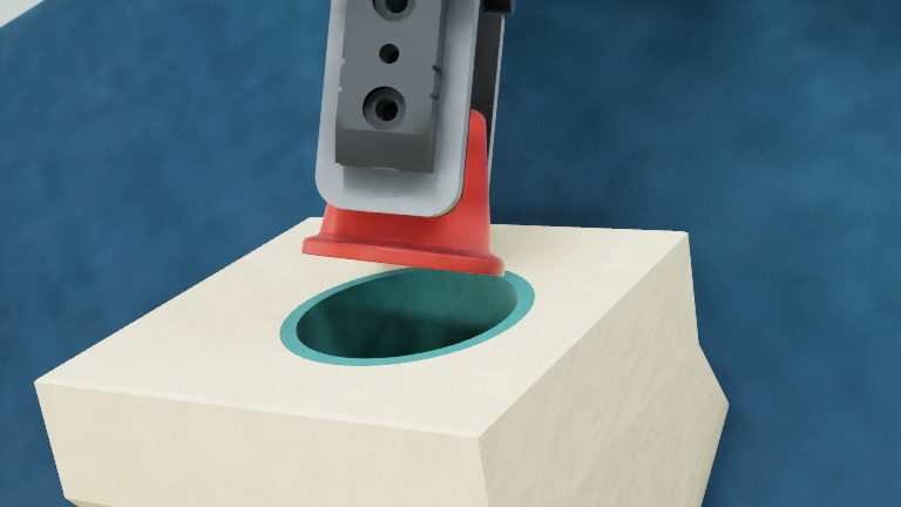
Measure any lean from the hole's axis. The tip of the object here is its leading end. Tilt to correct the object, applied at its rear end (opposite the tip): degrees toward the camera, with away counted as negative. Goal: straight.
19°
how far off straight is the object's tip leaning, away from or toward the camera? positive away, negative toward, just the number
-19°
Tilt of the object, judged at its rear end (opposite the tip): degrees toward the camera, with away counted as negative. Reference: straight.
-19°
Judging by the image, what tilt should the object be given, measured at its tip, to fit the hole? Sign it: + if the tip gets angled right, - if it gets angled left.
16°
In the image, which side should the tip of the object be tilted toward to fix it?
Right
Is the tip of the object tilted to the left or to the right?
The tip is tilted to the left.
